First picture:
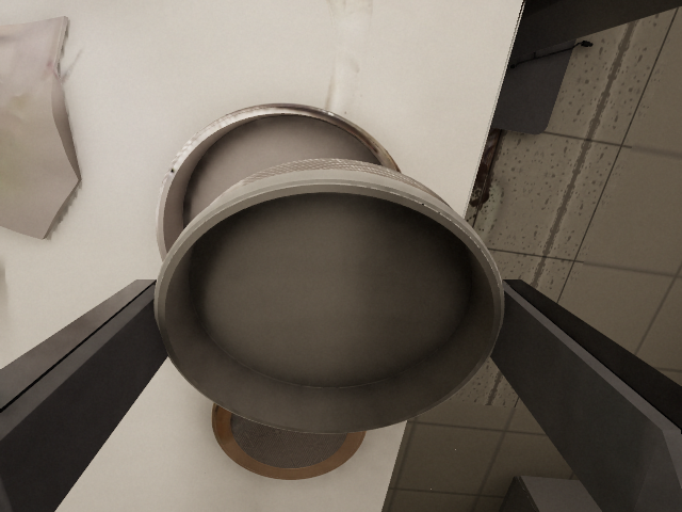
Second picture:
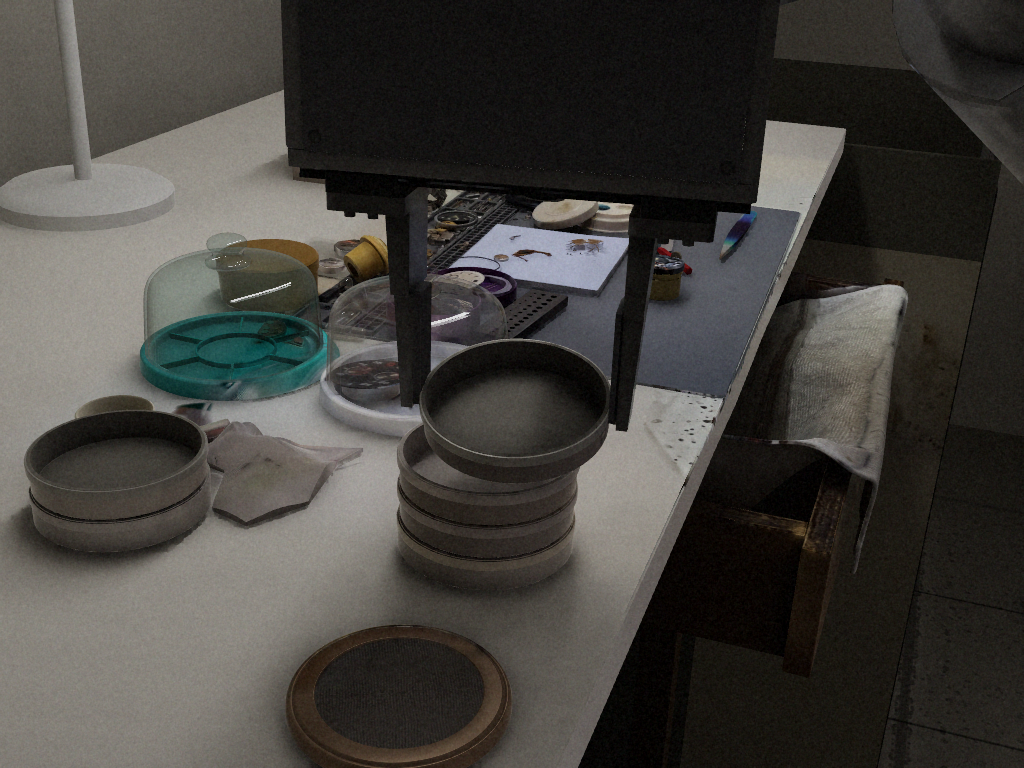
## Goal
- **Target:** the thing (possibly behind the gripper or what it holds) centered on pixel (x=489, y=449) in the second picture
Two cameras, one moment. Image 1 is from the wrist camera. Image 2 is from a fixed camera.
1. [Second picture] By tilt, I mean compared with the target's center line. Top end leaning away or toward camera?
toward

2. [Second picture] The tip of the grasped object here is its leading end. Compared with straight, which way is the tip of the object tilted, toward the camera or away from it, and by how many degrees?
Away from the camera, 13°

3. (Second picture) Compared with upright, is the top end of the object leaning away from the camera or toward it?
toward

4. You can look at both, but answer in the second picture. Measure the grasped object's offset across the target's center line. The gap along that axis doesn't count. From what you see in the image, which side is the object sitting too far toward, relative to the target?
The right

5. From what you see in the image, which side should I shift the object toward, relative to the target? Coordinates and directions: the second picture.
The left

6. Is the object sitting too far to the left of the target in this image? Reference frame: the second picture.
No

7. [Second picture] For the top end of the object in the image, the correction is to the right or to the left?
right

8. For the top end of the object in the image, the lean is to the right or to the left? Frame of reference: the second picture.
left

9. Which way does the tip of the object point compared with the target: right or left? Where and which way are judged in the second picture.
Right

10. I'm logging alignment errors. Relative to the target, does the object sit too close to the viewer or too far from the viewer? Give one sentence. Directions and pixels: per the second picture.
It sits too close to the viewer.
